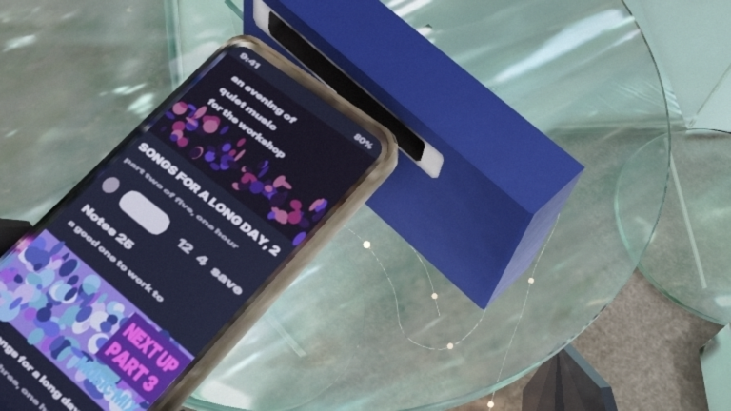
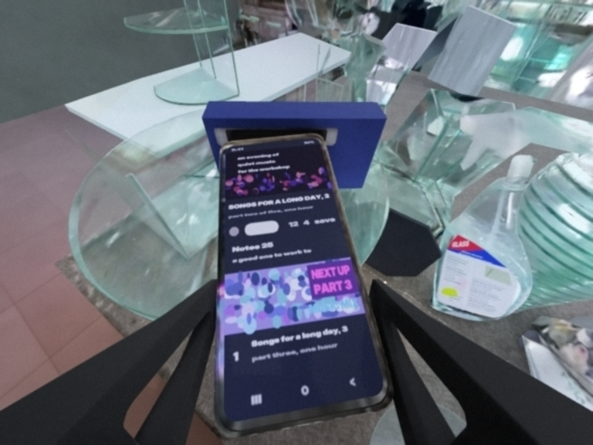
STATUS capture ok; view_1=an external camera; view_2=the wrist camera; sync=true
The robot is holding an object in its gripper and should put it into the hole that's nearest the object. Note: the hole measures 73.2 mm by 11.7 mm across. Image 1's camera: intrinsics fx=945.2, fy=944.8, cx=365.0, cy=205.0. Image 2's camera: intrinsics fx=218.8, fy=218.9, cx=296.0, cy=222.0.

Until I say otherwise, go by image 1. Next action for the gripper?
Swing the object's rear end 10 degrees toward the top of the picture and 7 degrees nearer to the camera, pivoting on its leading end. Turn it 2 degrees clockwise, as seen from its rear end. Move the object 2.7 mm toward the bottom of the picture and 2.0 mm nearer to the camera. Then push it straight in.
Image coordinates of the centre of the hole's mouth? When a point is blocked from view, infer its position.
(343, 85)
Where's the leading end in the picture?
(323, 89)
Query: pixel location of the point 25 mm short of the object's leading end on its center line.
(272, 141)
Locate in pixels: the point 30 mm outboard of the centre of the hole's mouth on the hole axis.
(276, 133)
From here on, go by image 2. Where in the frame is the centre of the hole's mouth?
(277, 137)
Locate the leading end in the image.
(272, 142)
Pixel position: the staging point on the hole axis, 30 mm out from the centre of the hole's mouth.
(277, 162)
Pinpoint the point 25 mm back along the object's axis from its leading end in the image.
(276, 169)
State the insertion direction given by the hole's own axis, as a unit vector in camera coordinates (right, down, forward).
[-0.06, -0.78, 0.62]
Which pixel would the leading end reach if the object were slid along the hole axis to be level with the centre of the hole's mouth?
(272, 137)
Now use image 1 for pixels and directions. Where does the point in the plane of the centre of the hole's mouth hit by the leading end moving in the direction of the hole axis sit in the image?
(335, 80)
